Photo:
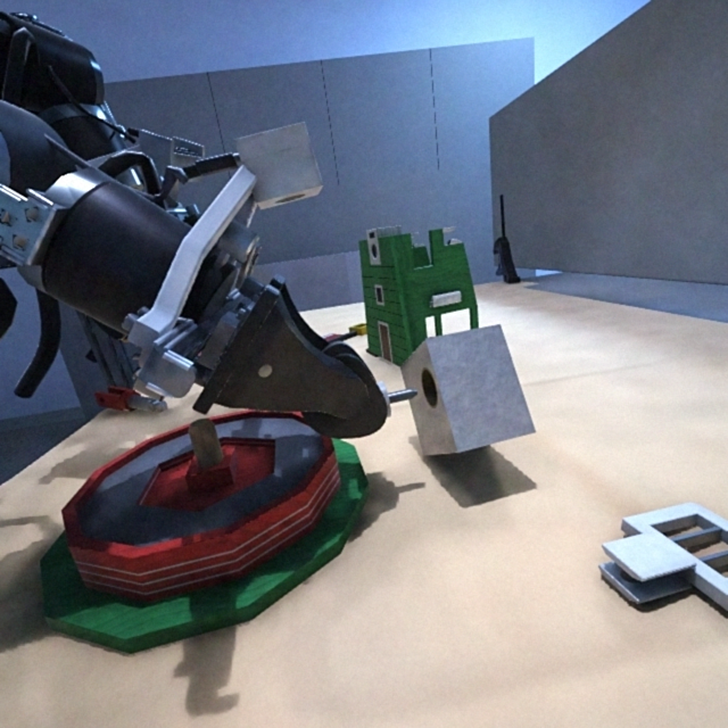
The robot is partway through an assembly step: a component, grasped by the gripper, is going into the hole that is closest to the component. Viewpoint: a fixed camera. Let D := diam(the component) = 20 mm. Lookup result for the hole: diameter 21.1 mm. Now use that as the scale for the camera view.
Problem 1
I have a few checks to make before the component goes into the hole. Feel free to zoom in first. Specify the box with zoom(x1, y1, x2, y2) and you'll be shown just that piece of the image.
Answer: zoom(350, 330, 470, 450)
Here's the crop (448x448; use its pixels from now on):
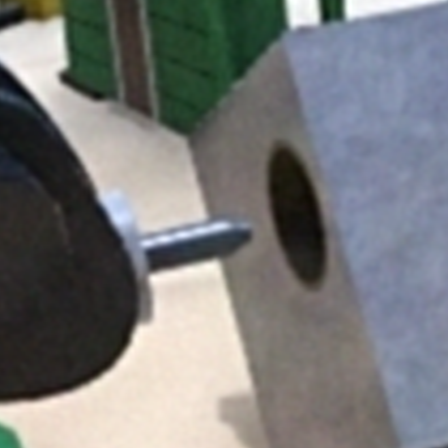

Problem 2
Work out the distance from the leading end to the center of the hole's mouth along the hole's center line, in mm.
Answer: 8.2

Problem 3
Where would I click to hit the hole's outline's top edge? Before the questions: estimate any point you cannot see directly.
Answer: (279, 147)

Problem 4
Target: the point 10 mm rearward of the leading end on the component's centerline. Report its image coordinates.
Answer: (184, 246)

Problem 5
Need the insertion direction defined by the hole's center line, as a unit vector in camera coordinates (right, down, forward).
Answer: [0.96, -0.19, 0.19]

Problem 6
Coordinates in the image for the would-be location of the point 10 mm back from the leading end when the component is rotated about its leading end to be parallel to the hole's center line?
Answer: (185, 246)

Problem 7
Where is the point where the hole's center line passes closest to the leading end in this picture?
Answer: (244, 227)

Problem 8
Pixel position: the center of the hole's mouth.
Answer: (295, 216)

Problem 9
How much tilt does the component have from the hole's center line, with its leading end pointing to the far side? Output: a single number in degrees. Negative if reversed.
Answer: -5

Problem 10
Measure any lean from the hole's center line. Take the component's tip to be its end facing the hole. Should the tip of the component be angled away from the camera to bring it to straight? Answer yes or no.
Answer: yes

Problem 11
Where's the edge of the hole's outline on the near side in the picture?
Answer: (319, 210)

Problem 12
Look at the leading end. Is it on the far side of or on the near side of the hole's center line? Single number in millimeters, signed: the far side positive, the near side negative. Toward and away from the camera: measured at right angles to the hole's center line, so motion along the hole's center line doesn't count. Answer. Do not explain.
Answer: -2.2

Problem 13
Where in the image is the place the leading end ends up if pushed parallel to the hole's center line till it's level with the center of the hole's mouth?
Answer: (301, 220)

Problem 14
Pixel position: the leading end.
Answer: (250, 232)
